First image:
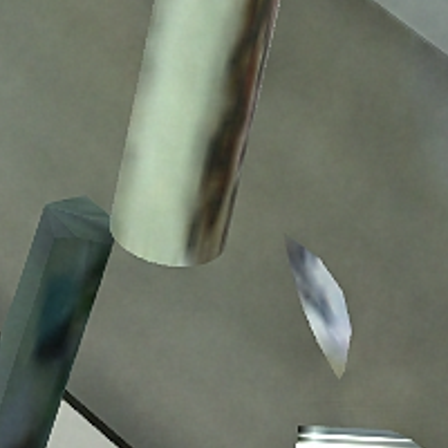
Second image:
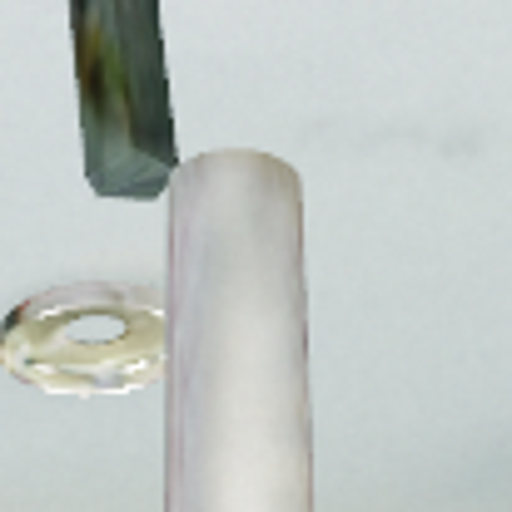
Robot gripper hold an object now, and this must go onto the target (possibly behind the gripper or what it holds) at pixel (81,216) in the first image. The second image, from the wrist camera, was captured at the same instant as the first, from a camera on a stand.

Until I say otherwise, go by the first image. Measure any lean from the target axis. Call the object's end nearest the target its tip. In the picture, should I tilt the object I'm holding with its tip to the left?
Yes

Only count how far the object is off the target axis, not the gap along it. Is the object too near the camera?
Yes

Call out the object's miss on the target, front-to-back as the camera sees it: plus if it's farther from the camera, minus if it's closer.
-2 mm

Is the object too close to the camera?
Yes.

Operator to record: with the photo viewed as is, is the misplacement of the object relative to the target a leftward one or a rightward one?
Rightward

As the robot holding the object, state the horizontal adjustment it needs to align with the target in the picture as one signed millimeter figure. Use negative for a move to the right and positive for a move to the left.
+9 mm

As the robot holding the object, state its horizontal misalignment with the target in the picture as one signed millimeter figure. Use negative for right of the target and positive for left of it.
-9 mm
